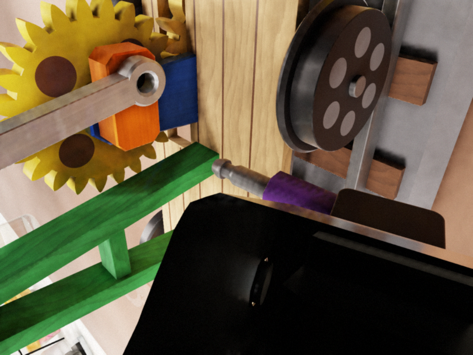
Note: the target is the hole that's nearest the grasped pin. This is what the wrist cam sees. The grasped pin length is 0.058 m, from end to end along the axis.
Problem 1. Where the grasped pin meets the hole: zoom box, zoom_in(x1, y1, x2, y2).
zoom_in(100, 20, 350, 270)
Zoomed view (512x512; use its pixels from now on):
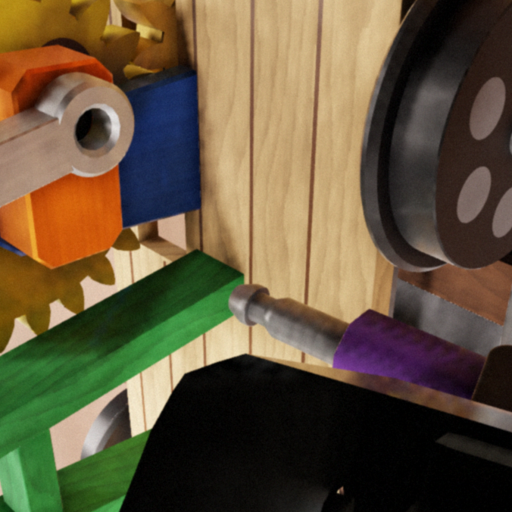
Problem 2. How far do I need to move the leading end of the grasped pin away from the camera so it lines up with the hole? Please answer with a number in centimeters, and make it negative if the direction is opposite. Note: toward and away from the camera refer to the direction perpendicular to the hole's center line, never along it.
-1.03
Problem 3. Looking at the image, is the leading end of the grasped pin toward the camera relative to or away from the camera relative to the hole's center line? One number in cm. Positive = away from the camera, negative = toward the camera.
+1.03
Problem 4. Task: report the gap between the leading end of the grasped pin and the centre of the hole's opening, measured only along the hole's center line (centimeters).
3.07 cm
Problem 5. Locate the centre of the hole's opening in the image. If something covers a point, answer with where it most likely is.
[96, 130]
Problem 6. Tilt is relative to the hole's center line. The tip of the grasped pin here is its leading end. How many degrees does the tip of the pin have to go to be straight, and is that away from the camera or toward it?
7°, away from the camera
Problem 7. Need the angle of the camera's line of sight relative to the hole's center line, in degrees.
37 degrees
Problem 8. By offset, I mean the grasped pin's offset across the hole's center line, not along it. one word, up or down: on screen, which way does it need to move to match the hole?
up
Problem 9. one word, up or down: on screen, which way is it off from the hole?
down
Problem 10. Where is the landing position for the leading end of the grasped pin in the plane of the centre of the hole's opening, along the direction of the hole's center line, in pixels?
[109, 228]
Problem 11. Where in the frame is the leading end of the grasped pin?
[236, 297]
